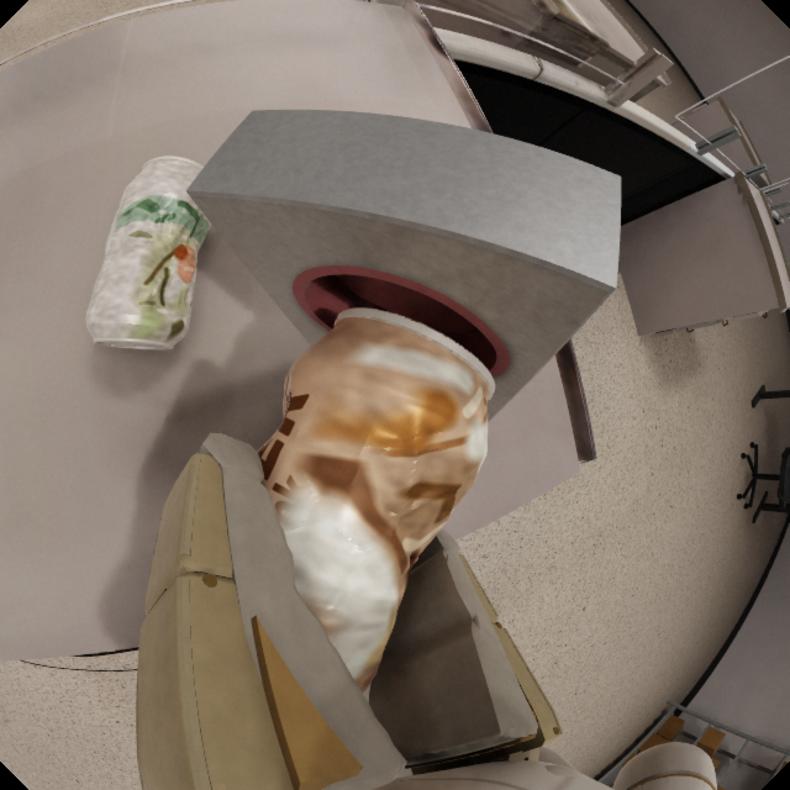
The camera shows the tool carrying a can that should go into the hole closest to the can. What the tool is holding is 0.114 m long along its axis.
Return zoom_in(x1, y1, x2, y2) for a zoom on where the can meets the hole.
zoom_in(280, 200, 730, 650)
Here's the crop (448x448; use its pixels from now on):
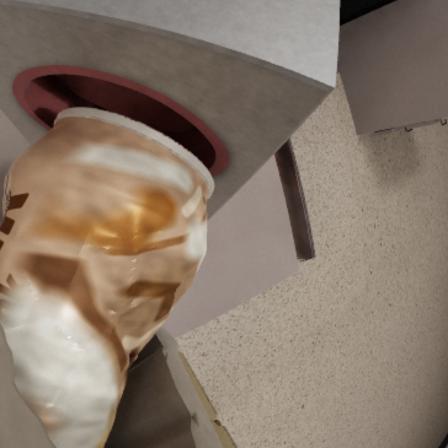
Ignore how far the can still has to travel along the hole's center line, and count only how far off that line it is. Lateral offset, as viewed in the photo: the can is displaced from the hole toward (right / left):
Right
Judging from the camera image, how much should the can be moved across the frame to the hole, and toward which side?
7.8 mm toward the left
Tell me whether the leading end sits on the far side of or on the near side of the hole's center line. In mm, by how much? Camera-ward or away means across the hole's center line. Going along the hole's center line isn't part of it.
Far side, 1.0 mm
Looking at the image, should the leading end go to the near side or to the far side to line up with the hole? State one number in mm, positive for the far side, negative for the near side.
-1.0
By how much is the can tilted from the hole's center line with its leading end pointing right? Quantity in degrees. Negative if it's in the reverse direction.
5
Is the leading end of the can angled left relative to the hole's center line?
No
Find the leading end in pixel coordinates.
(134, 155)
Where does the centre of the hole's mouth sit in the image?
(117, 132)
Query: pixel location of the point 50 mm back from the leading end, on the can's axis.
(65, 299)
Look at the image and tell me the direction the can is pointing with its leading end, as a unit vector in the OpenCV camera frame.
[0.42, -0.88, 0.19]
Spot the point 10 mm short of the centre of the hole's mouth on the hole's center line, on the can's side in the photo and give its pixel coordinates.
(106, 160)
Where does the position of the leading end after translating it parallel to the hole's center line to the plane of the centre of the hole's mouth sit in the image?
(139, 141)
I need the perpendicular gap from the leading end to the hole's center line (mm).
7.9 mm
